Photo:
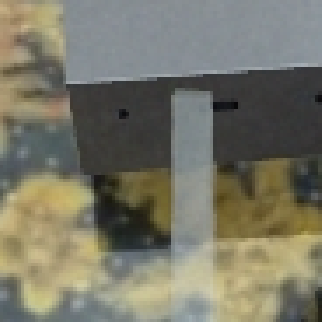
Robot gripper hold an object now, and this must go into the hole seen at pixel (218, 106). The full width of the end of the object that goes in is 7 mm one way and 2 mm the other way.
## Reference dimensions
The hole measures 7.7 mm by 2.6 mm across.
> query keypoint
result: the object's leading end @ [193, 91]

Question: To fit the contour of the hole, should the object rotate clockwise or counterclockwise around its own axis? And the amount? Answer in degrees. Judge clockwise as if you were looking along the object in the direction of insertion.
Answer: Unclear from this view: somewhere between 1° clockwise and 30° counterclockwise. A closer look or another angle would help.
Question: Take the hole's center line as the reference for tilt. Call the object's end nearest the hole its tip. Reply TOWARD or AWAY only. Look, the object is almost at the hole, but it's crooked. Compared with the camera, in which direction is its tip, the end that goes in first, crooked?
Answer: TOWARD
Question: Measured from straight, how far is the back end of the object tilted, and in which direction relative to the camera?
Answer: 9°, away from the camera
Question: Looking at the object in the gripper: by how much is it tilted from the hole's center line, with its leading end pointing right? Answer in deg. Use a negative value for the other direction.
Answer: +7
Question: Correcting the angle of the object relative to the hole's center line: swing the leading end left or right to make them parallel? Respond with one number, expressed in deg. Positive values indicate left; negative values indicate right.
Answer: +7
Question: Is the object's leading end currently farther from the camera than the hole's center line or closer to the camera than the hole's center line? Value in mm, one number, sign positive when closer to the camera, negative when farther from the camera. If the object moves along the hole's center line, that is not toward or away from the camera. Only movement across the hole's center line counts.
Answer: +7.8
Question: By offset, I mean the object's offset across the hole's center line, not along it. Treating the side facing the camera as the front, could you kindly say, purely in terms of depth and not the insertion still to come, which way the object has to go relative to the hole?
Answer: Toward the back
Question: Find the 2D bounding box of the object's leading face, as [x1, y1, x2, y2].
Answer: [173, 87, 212, 95]
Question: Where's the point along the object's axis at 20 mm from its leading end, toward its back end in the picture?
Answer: [193, 192]
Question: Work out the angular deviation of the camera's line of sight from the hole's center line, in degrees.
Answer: 47
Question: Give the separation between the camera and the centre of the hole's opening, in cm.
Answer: 15.3 cm
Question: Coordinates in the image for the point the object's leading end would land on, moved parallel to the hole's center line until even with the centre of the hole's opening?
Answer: [191, 80]
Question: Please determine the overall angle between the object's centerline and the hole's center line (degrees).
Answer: 12
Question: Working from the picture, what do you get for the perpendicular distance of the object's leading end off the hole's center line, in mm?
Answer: 8.9
